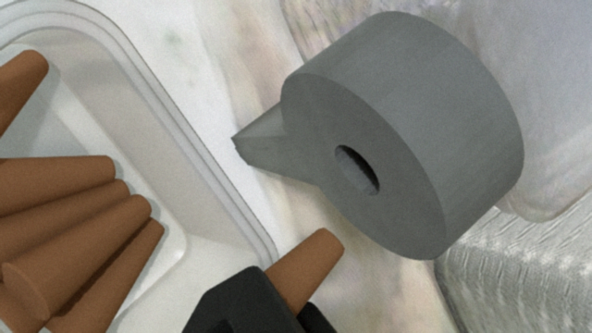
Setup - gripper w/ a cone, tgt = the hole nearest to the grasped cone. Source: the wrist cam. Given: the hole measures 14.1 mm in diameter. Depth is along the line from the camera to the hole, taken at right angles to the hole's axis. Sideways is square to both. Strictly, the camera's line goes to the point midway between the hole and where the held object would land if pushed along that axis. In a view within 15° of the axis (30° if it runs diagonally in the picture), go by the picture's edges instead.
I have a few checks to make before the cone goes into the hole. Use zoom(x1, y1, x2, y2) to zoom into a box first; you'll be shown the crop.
zoom(240, 113, 460, 333)
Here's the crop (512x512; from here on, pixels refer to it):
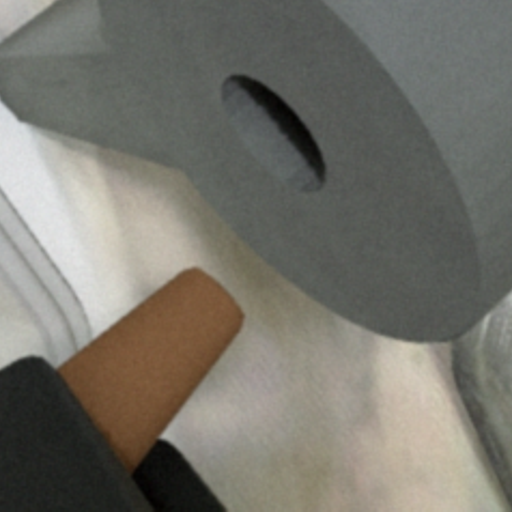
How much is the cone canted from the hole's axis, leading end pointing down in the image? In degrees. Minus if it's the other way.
-5
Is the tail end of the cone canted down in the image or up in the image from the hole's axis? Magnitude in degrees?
5° down
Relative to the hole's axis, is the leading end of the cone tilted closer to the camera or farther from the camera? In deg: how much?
12° closer
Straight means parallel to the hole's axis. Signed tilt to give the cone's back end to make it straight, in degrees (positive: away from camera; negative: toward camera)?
-12°
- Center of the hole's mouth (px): (272, 134)
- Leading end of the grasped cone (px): (221, 289)
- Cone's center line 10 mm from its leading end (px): (147, 364)
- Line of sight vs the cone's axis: 83°
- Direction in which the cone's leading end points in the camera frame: [0.71, -0.69, 0.16]
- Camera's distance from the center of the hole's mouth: 15.7 cm
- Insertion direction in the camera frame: [0.73, -0.58, 0.35]
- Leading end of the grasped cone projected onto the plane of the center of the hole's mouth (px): (323, 202)
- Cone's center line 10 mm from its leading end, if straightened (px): (144, 356)
